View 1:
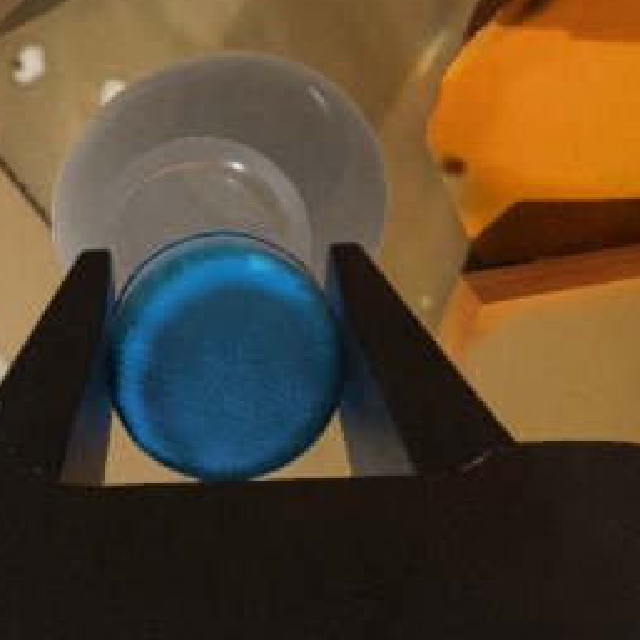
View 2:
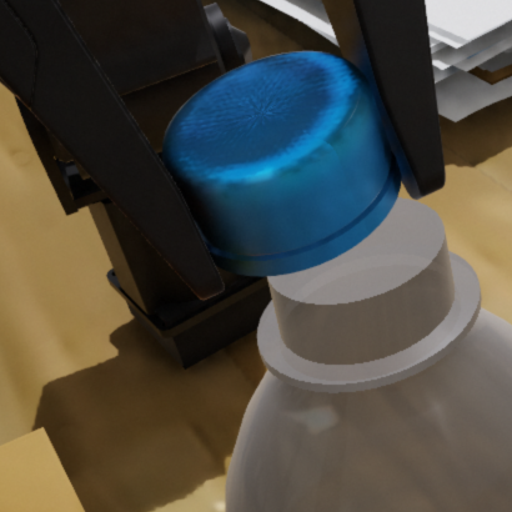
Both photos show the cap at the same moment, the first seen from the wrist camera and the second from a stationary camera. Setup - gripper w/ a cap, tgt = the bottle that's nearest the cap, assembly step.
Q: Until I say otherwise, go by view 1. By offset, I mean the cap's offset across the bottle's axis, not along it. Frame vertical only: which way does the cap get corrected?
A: Toward the top
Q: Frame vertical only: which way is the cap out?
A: Toward the bottom
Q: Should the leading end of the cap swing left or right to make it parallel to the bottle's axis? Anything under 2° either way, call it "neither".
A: Right
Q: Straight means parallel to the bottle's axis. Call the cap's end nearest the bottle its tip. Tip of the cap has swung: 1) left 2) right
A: 1
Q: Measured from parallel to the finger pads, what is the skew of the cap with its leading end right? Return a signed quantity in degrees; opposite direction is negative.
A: -1.1
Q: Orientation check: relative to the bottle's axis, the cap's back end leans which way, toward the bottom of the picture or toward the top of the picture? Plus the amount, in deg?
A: Up, 5.6°
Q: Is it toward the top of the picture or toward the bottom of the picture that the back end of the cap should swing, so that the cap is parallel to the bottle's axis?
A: Down
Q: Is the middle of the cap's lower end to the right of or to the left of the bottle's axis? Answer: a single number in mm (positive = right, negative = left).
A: 4.6
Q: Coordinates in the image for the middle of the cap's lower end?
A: [221, 341]
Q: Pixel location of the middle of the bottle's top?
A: [191, 258]
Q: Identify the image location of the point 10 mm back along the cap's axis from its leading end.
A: [225, 357]
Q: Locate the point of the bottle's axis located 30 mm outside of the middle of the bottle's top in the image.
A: [174, 314]
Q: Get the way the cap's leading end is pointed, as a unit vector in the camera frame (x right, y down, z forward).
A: [-0.04, -0.07, 1.00]
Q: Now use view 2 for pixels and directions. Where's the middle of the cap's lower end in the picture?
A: [296, 200]
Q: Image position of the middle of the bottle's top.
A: [354, 247]
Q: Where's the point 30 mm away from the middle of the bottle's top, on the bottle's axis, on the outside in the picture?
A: [301, 60]
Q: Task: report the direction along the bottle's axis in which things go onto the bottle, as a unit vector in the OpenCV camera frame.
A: [0.26, 0.78, 0.57]
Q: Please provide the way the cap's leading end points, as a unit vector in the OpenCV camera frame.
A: [0.31, 0.69, 0.65]
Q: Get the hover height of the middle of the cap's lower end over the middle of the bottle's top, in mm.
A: 4.1 mm
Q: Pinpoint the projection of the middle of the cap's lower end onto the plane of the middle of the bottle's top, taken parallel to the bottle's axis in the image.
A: [303, 223]
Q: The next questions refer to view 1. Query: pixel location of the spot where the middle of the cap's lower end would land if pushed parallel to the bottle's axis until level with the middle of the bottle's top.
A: [222, 333]
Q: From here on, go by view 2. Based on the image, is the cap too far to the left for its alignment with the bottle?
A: Yes
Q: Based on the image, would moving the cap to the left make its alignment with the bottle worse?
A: Yes
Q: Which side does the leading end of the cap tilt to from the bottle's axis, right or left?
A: Right
